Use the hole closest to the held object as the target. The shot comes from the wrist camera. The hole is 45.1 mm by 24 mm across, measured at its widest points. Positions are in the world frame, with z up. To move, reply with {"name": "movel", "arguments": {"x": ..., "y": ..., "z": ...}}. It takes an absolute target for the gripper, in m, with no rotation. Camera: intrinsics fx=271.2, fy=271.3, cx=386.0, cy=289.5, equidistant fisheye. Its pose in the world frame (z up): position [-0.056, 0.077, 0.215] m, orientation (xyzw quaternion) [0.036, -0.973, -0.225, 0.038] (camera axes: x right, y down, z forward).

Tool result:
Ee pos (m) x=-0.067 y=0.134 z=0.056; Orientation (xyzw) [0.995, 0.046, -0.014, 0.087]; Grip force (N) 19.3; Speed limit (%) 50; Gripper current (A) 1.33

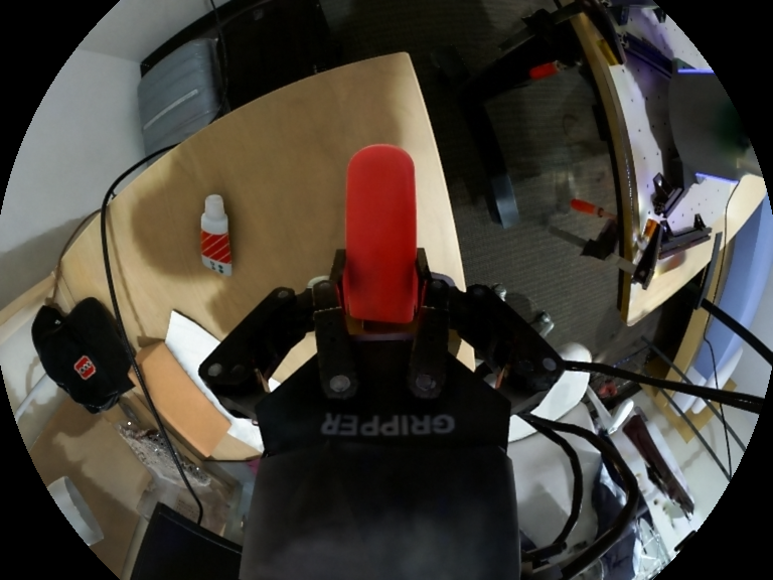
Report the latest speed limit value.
50%
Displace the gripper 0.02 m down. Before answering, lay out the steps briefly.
Now at x=-0.067 y=0.134 z=0.056
Move by x=0.000 y=0.000 z=-0.020
x: -0.067 + 0.000 = -0.067
y: 0.134 + 0.000 = 0.134
z: 0.056 - 0.020 = 0.036
So: {"name": "movel", "arguments": {"x": -0.067, "y": 0.134, "z": 0.036}}
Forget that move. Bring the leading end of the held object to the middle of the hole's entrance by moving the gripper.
{"name": "movel", "arguments": {"x": -0.076, "y": 0.139, "z": 0.057}}
